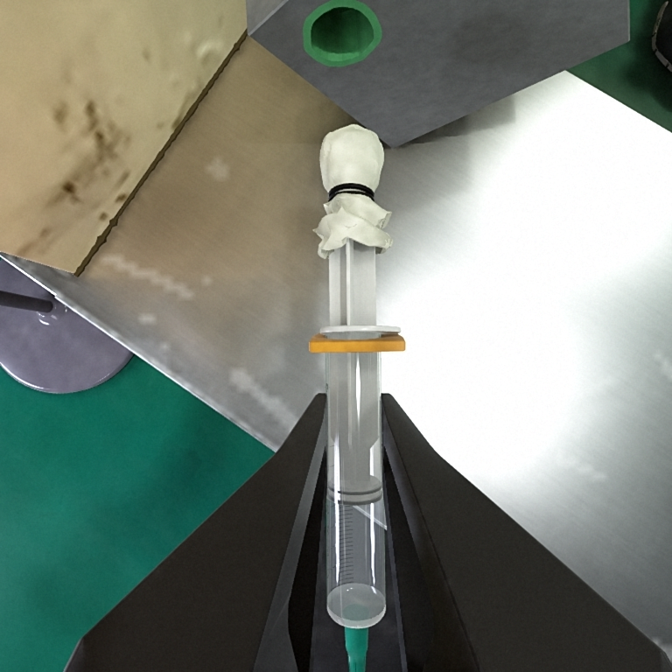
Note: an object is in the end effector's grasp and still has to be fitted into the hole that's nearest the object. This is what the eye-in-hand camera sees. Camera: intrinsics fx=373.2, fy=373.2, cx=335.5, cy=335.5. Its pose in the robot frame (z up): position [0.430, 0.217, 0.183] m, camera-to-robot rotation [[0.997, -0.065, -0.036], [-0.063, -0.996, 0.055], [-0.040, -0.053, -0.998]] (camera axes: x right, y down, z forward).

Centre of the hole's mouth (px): (341, 36)
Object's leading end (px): (351, 134)
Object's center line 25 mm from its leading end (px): (352, 215)
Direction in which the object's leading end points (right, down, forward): [-0.01, -1.00, 0.07]
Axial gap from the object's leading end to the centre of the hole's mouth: 35.1 mm
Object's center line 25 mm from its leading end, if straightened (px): (357, 215)
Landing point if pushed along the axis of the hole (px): (344, 23)
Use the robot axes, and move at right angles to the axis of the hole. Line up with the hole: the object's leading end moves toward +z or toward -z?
-z
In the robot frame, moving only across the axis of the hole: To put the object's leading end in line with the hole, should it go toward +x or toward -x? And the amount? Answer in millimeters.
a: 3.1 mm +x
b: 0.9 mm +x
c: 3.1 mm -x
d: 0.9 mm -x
d
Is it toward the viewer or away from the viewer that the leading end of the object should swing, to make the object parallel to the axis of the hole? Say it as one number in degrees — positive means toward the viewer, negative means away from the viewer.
1
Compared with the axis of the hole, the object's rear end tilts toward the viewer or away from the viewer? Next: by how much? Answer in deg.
1° toward
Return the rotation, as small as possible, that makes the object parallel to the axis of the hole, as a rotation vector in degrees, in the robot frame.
[1, 0, 3]
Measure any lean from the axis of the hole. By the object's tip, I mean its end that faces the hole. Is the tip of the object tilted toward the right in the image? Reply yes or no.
yes
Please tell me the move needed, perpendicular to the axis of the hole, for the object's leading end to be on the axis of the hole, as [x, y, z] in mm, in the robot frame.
[-0.9, 0.0, -4.5]
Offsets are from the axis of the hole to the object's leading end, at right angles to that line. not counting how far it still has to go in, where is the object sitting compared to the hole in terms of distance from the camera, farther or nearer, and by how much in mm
nearer, 4.5 mm
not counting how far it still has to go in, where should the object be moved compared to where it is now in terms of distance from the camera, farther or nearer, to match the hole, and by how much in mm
farther, 4.5 mm
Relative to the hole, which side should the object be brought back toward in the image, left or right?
Left
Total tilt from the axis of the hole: 3°
